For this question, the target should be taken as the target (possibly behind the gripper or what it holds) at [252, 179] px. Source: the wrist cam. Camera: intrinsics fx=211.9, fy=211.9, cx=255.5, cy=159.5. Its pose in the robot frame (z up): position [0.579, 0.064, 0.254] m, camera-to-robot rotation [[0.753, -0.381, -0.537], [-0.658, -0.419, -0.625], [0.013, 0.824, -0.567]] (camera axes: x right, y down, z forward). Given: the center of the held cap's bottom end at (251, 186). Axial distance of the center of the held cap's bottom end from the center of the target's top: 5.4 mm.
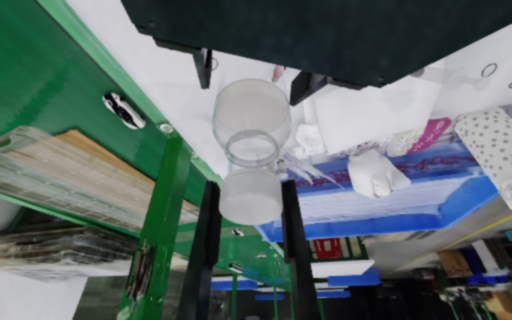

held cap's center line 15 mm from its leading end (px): (251, 206)
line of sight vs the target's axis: 61°
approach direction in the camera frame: [-0.01, -0.82, 0.57]
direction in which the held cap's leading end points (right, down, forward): [0.00, -0.74, 0.68]
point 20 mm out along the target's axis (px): (252, 207)
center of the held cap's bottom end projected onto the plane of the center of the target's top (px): (251, 179)

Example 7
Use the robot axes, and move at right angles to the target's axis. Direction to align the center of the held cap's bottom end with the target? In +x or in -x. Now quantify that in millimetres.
+x, 0.4 mm

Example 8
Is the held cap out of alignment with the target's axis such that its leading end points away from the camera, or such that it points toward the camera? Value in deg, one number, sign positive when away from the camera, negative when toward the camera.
8

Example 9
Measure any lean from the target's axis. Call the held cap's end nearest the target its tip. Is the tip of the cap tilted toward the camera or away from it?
away

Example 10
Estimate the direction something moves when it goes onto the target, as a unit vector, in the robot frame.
[0.00, 0.00, -1.00]

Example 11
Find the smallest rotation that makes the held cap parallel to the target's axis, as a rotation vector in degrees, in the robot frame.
[7, -5, 0]

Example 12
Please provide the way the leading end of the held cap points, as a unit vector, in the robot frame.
[-0.08, -0.12, -0.99]

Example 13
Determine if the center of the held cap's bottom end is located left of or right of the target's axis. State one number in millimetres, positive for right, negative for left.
-0.5

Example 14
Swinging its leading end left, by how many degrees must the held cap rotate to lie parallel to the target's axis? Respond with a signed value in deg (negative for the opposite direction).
1

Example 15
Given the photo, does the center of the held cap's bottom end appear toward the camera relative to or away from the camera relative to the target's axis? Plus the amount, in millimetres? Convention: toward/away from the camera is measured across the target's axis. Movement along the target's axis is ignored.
toward, 0.1 mm
